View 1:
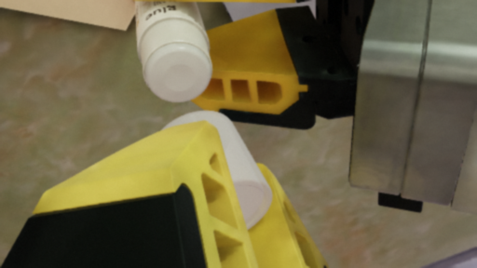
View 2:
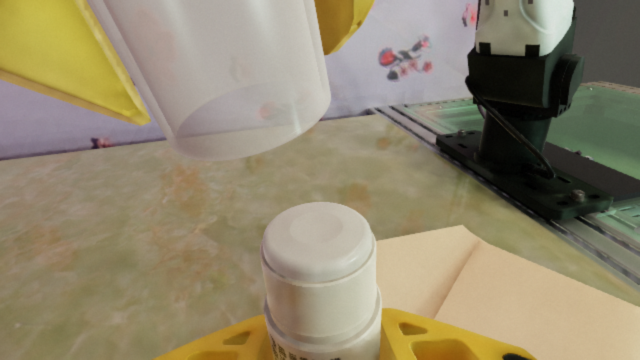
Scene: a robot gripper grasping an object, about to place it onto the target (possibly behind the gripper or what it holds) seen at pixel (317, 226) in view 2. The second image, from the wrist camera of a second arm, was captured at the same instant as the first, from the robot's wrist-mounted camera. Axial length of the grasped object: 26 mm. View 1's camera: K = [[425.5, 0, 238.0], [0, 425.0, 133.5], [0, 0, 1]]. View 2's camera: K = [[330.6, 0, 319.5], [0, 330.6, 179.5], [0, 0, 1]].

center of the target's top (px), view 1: (179, 77)
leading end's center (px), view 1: (193, 143)
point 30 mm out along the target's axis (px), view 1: (188, 136)
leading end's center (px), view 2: (251, 113)
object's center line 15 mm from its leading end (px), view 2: (213, 9)
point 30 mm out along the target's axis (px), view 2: (306, 58)
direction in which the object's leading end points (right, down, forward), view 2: [0.19, 0.77, 0.61]
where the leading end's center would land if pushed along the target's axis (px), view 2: (268, 230)
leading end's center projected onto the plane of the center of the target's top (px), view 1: (186, 100)

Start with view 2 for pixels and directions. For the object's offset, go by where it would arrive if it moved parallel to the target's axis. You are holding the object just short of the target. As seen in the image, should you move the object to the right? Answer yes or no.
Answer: Yes

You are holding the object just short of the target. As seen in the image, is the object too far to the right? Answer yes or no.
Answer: No

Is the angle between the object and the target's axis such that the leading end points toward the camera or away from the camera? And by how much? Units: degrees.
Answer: away, 10°

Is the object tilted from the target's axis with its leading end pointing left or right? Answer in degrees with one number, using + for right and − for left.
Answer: 10

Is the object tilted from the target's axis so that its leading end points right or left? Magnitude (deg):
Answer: right, 10°

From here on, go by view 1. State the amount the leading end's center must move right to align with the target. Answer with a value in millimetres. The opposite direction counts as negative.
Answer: -1.1

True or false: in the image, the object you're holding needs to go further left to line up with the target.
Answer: True

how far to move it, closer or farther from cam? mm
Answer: closer, 9.1 mm
